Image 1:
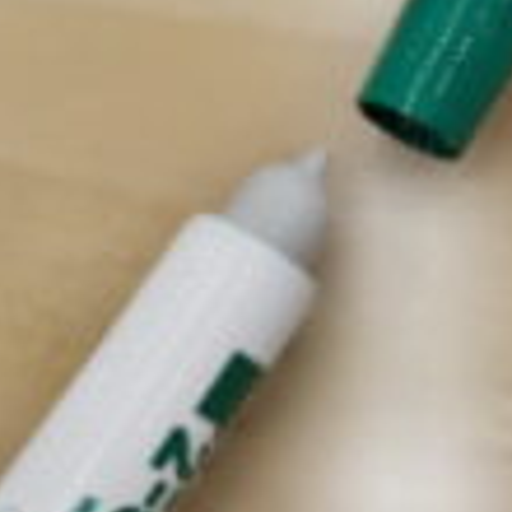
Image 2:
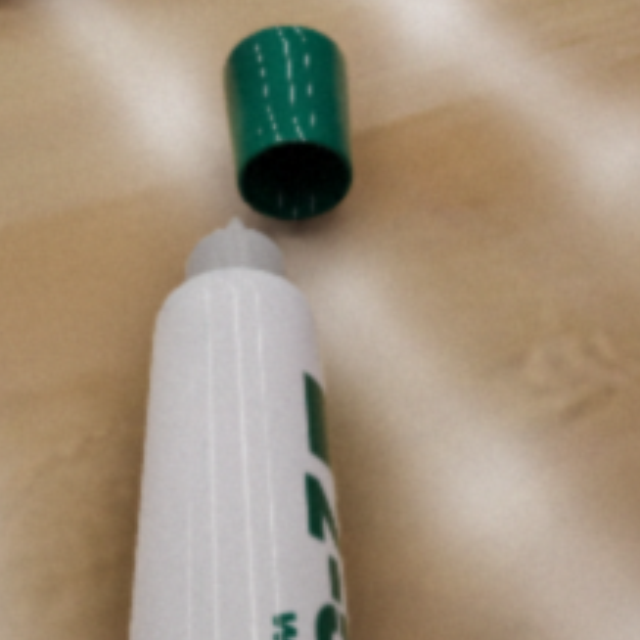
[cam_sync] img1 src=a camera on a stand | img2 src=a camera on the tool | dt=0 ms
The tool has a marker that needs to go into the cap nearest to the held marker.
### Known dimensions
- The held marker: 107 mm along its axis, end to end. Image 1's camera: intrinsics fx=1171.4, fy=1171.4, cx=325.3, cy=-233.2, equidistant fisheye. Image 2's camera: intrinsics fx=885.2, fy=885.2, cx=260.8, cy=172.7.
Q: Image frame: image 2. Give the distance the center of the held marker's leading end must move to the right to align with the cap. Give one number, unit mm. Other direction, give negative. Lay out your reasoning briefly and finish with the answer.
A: Leading end at (235, 221), cap at (295, 182)
Gap along the axis ≈ 6.7 mm
Pushed straight in, it lands at (234, 182)
Its miss has a component of 60.5 px to the left
Scale that way ≈ 7.83 px/mm
Offset = 60.5 / 7.83 = 7.7 mm
Answer: 7.7
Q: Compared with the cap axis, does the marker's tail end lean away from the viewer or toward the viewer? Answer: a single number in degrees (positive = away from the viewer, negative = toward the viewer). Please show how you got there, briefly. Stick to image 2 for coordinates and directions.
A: Leading end at (235, 221)
30 mm back along its center line: (238, 436)
If it were straight, that would be at (242, 448)
The difference has a component of 11.1 px toward the viewer
At about 5.12 px/mm, that's 11.1 / 5.12 = 2.2 mm
Its tail end leans asin(2.2 / 30) = 4° that way, so its leading end points away from the viewer
Answer: -4
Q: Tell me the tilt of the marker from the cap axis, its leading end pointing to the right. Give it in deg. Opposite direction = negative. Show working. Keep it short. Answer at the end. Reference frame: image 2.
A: Leading end at (235, 221)
30 mm back along its center line: (238, 436)
If it were straight, that would be at (242, 448)
The difference has a component of 3.0 px to the left
At about 10.28 px/mm, that's 3.0 / 10.28 = 0.3 mm
Its tail end leans asin(0.3 / 30) = 1° that way, so its leading end points to the right
Answer: 1
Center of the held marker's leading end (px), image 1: (325, 149)
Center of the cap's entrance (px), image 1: (407, 131)
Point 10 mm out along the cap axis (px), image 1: (366, 200)
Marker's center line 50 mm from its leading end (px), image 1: (92, 487)
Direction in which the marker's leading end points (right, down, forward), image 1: [0.53, -0.70, 0.49]
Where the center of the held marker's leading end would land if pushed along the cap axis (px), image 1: (352, 103)
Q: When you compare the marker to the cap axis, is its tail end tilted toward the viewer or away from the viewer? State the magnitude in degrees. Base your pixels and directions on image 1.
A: Toward, 4 degrees
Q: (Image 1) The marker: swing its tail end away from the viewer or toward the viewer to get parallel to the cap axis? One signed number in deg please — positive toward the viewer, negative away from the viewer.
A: -4
